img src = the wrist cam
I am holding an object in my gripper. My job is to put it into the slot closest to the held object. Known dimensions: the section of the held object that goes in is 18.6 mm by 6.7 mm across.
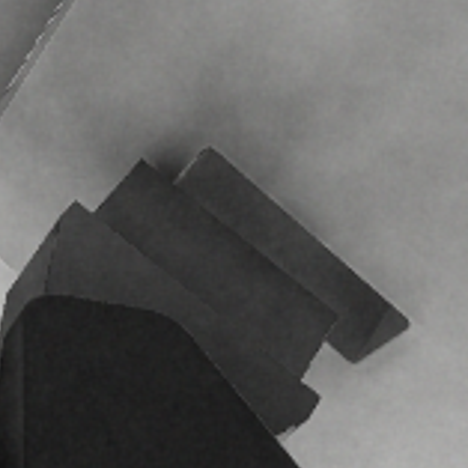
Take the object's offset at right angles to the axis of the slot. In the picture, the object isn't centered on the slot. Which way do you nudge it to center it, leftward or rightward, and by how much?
Rightward, 3.6 mm
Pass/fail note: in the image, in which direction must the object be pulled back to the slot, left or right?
Right
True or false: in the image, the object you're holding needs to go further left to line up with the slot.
False
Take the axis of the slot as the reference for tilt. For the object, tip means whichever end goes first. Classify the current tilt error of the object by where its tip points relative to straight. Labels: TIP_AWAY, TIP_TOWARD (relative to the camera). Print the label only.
TIP_AWAY
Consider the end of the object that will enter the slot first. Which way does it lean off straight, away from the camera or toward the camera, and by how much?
Away from the camera, 6.2°
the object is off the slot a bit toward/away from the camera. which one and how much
away, 2.6 mm
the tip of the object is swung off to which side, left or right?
left
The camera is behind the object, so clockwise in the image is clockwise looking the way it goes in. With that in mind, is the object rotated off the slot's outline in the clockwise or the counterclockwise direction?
It's rotated off in the counterclockwise direction.
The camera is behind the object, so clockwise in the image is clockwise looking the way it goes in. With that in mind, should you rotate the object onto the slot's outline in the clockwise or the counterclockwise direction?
Rotate it in the clockwise direction.
